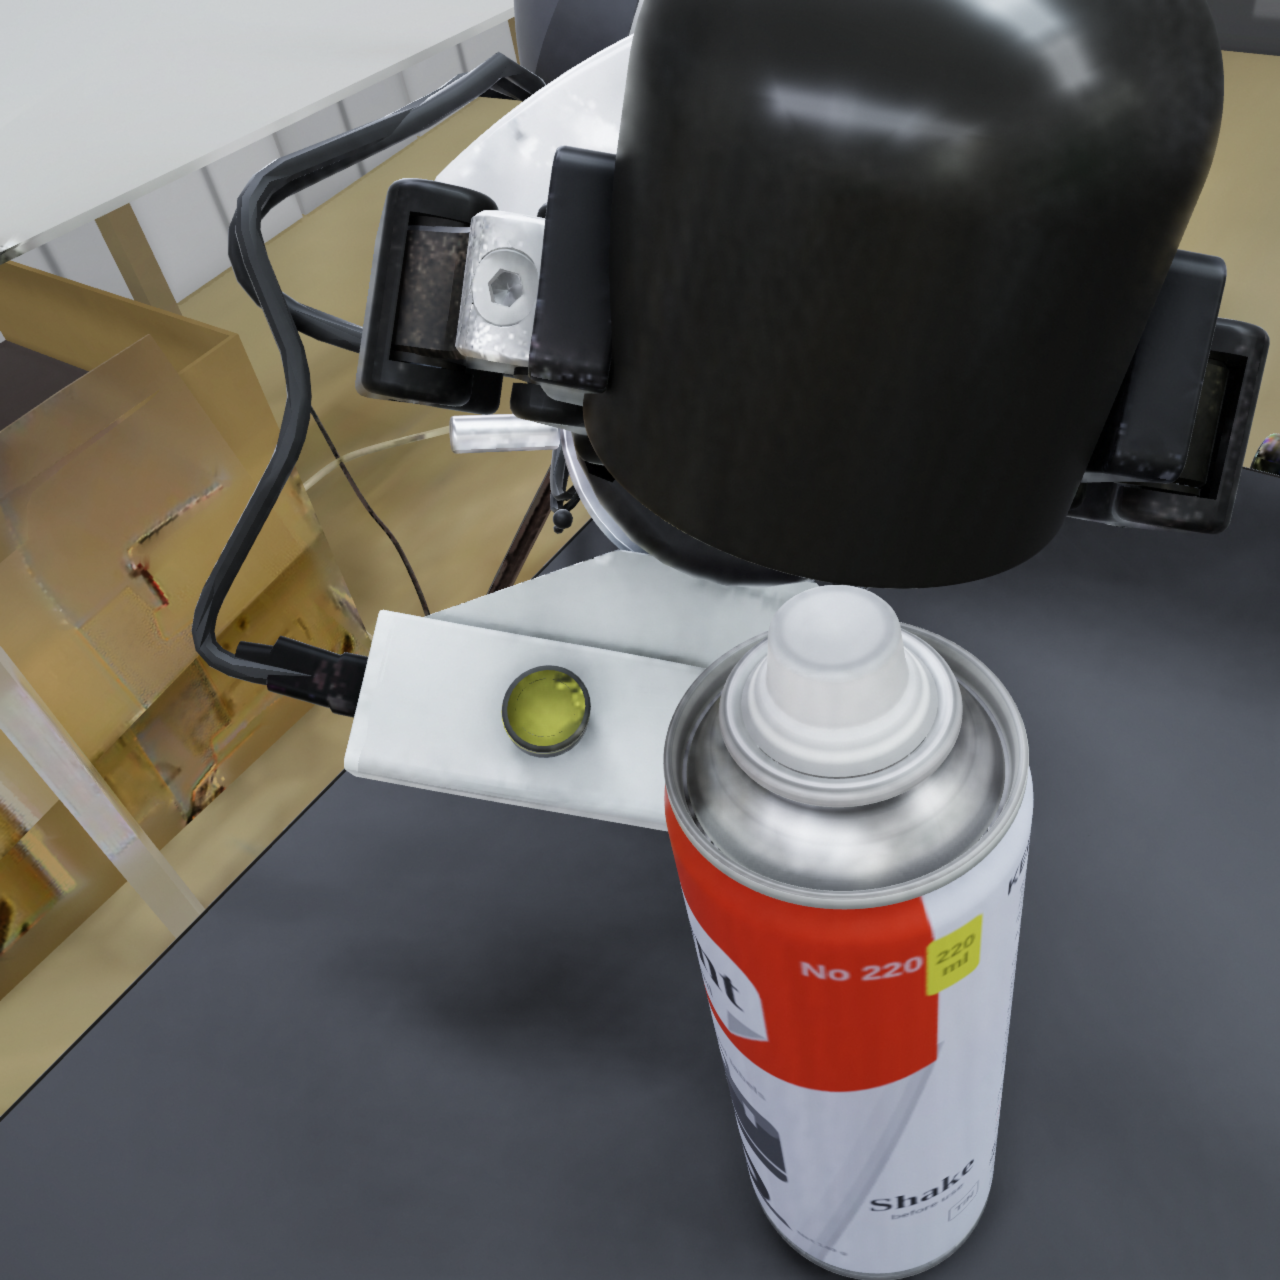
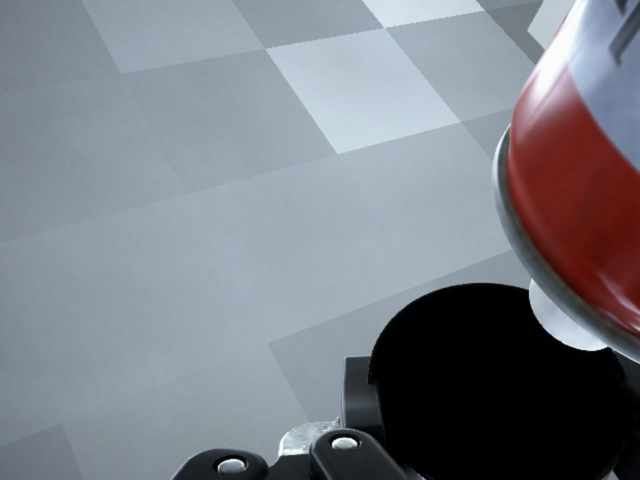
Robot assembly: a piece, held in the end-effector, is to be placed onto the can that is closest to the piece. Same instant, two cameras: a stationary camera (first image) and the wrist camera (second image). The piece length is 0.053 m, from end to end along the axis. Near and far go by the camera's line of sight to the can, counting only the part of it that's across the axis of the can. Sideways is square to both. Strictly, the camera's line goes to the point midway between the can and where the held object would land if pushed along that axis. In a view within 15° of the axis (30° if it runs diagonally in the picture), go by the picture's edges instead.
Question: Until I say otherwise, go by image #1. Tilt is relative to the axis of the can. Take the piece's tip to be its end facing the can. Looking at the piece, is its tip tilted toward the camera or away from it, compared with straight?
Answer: toward
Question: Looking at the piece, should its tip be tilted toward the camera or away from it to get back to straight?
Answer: away
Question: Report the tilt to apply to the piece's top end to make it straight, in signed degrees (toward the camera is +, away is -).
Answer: +6.0°
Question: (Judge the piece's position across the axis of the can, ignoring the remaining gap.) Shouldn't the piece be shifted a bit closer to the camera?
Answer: No
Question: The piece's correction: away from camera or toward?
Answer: Away from the camera.
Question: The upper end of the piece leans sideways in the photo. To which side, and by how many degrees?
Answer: Right, 16.1°
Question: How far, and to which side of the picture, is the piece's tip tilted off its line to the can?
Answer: 16.1° to the left
